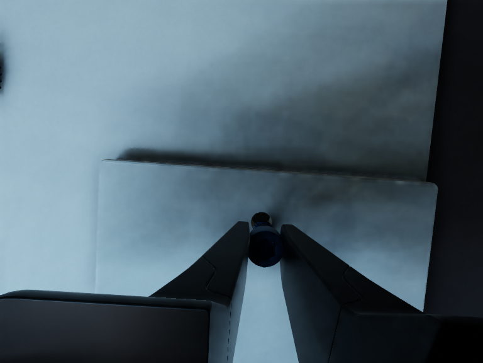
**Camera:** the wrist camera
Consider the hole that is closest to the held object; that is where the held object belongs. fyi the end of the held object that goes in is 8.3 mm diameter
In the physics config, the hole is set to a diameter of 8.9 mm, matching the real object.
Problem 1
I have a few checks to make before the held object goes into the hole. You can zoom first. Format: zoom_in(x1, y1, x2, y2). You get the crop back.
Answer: zoom_in(210, 180, 310, 280)
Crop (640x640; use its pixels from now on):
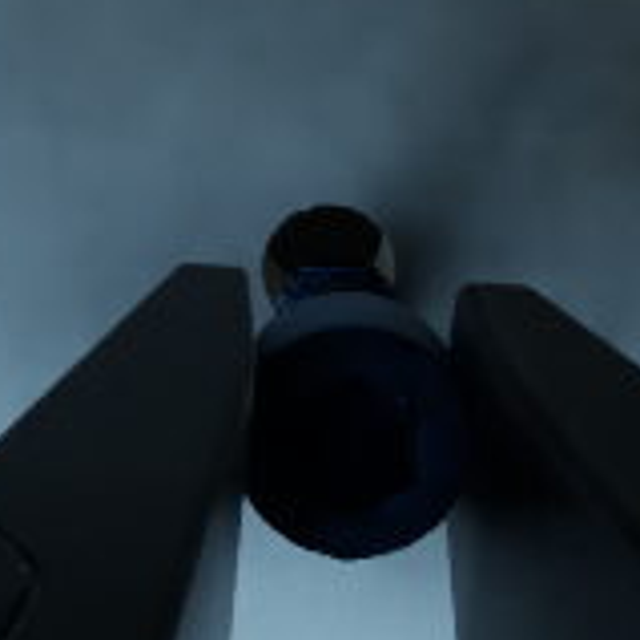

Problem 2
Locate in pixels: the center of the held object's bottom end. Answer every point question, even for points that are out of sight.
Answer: [336, 313]

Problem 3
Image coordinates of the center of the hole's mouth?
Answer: [328, 269]

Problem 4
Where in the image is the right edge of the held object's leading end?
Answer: [398, 314]

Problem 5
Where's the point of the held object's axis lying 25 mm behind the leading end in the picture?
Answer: [350, 426]

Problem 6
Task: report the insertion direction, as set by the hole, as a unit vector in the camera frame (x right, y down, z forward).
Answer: [0.04, -0.07, 1.00]

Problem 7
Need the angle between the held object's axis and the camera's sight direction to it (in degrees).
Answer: 14 deg

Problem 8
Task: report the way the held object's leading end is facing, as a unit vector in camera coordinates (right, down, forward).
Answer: [0.04, -0.08, 1.00]

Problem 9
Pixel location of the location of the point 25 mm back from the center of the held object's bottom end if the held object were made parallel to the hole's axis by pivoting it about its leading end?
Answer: [350, 420]

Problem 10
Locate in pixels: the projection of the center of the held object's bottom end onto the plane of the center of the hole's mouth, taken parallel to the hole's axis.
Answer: [335, 305]

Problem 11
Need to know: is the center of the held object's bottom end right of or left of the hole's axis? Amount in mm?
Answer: Right, 1 mm

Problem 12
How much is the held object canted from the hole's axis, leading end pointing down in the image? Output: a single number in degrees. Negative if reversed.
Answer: -1

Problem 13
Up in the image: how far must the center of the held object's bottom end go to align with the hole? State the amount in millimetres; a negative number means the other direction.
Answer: +3

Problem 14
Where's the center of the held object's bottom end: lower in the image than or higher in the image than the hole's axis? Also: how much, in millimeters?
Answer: Lower, 3 mm
